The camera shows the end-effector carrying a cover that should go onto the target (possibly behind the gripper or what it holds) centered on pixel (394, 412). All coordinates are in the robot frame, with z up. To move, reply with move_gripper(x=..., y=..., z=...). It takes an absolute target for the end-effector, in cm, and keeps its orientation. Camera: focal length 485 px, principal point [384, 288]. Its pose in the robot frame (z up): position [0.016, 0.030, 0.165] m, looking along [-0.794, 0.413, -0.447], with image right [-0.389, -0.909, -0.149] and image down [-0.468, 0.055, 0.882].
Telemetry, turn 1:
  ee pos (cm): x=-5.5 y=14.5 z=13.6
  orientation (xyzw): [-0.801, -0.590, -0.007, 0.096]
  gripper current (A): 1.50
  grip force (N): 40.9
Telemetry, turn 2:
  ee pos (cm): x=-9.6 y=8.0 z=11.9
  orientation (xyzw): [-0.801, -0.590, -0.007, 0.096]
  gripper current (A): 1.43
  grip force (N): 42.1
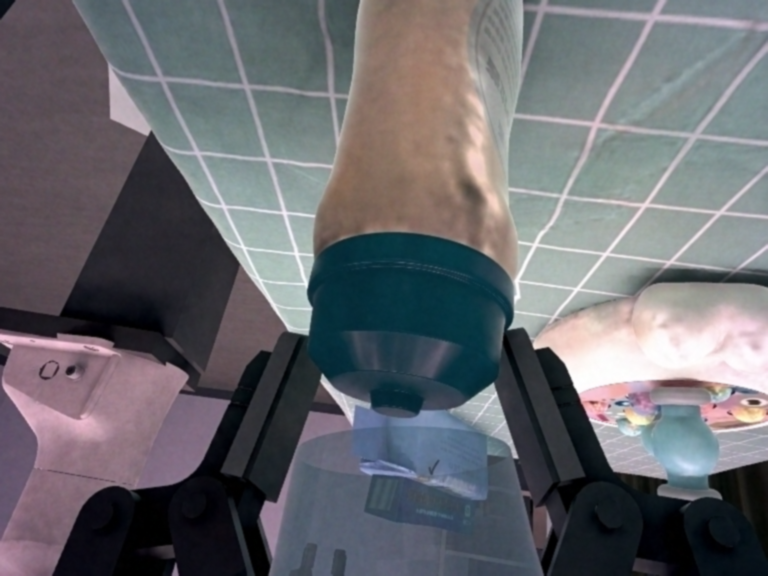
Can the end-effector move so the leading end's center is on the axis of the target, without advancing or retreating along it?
move_gripper(x=-8.6, y=7.9, z=11.9)

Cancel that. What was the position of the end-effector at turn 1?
x=-5.5 y=14.5 z=13.6
